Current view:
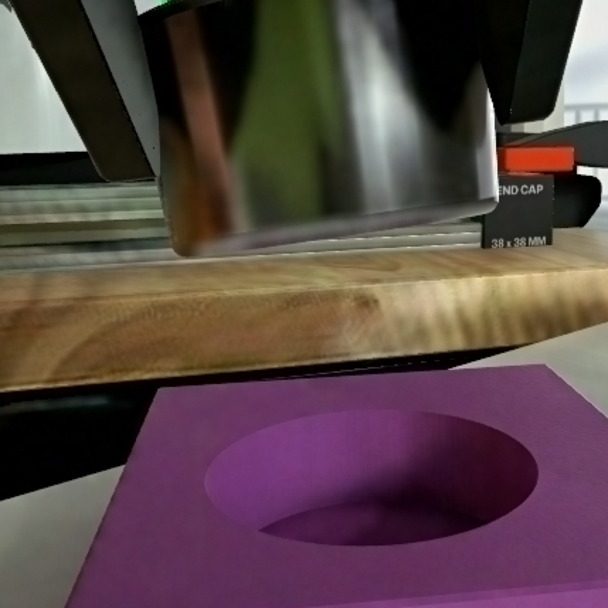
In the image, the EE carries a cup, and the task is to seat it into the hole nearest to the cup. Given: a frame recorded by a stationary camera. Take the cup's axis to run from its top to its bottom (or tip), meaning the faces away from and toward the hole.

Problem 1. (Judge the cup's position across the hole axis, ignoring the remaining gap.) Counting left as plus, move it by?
-4.0 mm
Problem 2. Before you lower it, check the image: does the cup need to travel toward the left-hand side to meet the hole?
No
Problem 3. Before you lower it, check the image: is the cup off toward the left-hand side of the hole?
Yes
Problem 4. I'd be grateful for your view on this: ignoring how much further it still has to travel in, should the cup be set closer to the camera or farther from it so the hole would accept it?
farther
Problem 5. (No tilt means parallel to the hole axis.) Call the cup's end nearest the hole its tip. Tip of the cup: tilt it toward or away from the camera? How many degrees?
Away, 6°
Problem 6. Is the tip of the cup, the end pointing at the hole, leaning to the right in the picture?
Yes
